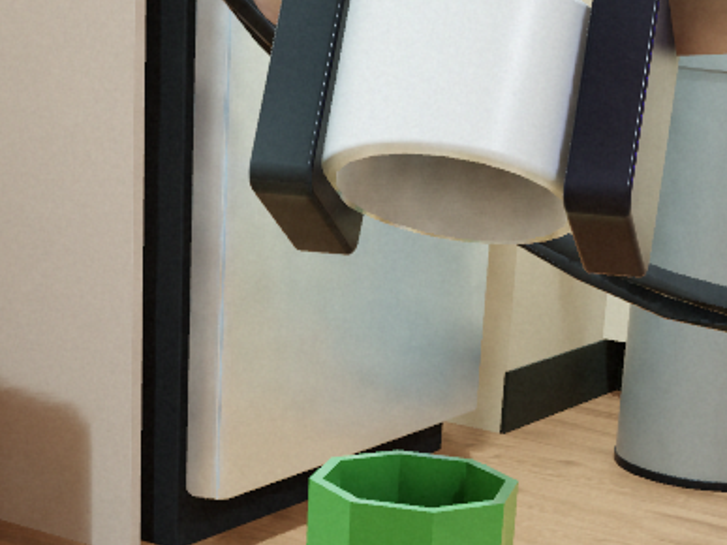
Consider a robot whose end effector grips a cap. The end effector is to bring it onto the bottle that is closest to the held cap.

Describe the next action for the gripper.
Tilt the cap's top 5.6 degrees to the left and 26.5 degrees toward the viewer, pivoting on its bottom. Shift the cap 2.1 mm to the left. Then guide it straight on.

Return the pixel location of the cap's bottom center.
(451, 199)

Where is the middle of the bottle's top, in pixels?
(415, 479)

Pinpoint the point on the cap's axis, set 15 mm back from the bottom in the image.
(473, 71)

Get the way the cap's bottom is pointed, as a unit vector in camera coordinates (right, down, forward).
[-0.16, 0.98, -0.12]

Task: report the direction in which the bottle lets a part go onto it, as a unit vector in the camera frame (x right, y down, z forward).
[-0.06, 0.94, 0.33]

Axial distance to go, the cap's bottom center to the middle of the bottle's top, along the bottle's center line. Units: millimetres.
32.4 mm

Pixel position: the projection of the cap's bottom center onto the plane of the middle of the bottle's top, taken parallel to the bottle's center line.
(432, 480)

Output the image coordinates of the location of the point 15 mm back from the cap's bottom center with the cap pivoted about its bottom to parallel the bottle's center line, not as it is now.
(461, 59)
